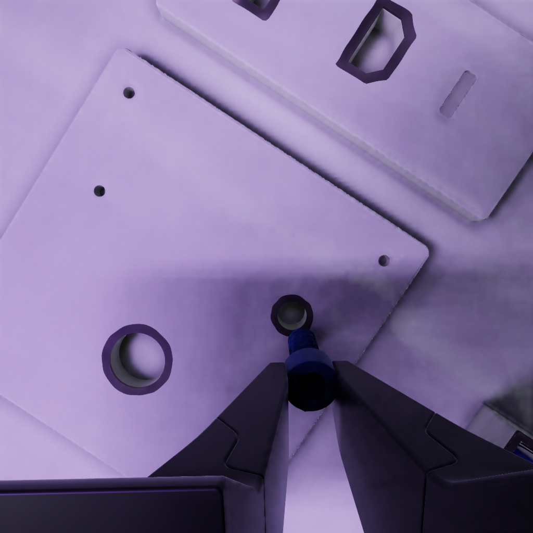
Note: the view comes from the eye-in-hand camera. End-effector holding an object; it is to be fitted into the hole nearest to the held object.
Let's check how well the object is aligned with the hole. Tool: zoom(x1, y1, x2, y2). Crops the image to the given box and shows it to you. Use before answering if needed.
zoom(230, 310, 360, 440)
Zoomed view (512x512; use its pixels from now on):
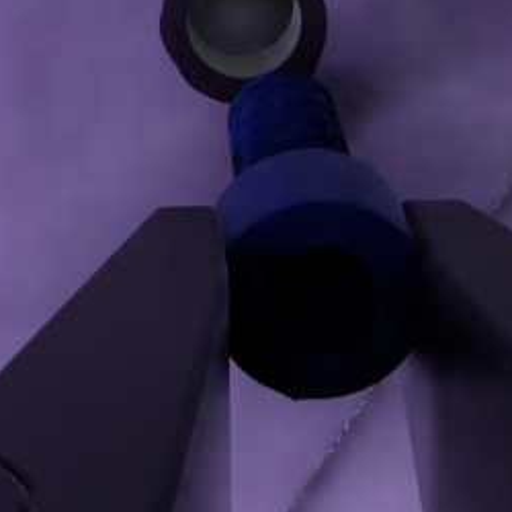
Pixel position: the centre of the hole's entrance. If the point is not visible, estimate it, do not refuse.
[243, 22]
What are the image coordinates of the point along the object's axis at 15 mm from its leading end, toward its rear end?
[299, 205]
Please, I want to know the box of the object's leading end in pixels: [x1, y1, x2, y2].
[226, 66, 336, 170]
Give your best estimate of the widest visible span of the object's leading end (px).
110
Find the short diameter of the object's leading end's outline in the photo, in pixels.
103
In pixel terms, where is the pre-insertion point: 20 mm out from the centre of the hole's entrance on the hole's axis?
[255, 76]
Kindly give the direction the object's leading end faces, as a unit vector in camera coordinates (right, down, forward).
[0.00, -0.21, 0.98]
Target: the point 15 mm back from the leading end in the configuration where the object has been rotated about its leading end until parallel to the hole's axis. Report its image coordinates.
[294, 171]
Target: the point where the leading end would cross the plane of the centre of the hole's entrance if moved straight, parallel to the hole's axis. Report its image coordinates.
[280, 113]
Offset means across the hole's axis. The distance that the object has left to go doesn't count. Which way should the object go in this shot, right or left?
It should go left.
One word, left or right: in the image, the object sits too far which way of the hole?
right
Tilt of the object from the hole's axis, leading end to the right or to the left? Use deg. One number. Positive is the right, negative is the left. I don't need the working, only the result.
-1
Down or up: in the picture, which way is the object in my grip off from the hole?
down
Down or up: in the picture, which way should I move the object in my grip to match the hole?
up
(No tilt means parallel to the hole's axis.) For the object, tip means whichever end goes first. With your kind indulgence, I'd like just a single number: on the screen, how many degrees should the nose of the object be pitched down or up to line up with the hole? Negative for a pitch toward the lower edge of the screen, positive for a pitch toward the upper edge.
-9°
